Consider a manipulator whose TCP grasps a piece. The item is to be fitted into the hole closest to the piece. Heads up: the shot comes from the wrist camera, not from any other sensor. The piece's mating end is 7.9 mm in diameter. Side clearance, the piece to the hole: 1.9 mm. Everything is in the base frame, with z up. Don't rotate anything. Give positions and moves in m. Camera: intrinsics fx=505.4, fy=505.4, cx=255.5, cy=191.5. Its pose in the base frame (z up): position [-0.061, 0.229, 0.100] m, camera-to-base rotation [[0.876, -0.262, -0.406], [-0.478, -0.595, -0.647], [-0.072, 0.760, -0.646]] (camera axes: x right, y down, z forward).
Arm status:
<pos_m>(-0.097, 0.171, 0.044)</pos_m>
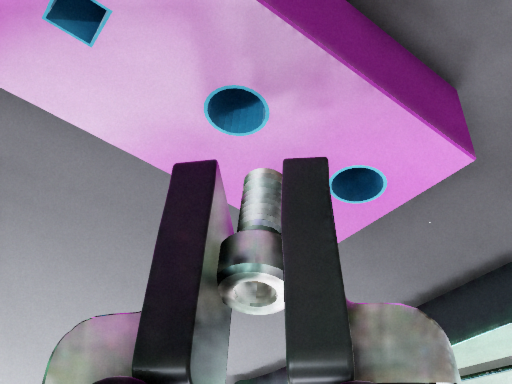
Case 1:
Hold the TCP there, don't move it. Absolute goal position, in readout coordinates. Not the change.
(-0.097, 0.171, 0.044)

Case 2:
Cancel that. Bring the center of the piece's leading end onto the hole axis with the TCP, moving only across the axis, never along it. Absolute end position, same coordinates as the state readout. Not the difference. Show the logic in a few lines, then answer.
Now at (-0.097, 0.171, 0.044)
Move by (-0.005, 0.005, 0.000)
x: -0.097 - 0.005 = -0.102
y: 0.171 + 0.005 = 0.176
z: 0.044 + 0.000 = 0.044
So: (-0.102, 0.176, 0.044)
